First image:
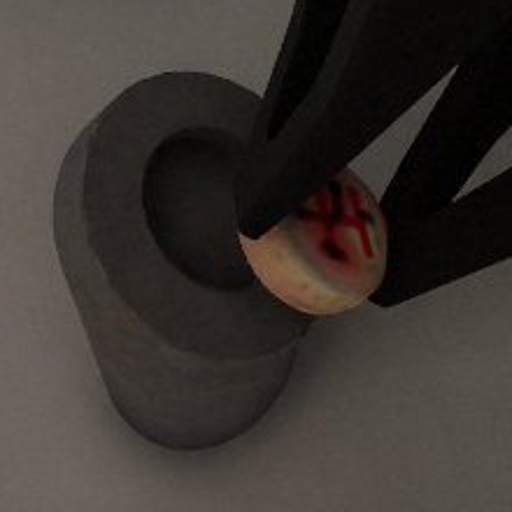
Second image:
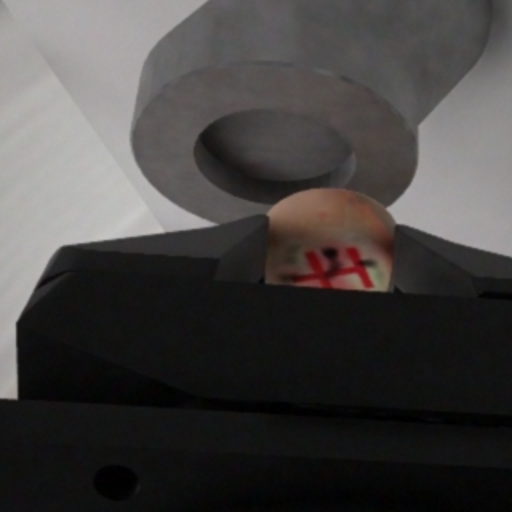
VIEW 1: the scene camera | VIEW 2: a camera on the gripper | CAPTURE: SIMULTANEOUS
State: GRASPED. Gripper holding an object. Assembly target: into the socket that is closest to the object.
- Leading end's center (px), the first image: (297, 241)
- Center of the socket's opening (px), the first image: (217, 204)
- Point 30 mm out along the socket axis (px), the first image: (307, 148)
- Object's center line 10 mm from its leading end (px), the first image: (331, 218)
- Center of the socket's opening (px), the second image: (275, 160)
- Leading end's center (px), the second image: (330, 230)
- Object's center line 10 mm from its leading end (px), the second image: (328, 272)
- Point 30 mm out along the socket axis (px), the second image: (263, 298)
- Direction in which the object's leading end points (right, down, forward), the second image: [0.01, -0.77, 0.63]
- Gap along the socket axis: 11.5 mm
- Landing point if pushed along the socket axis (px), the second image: (332, 180)
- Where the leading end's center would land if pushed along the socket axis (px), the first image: (262, 258)
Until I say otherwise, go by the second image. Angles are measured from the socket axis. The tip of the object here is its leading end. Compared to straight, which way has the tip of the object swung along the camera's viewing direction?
Away from the camera
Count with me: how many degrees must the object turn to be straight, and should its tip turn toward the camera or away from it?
7 degrees, toward the camera.
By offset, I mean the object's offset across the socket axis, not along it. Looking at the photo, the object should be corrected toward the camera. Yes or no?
Yes
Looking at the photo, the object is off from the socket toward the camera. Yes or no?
No
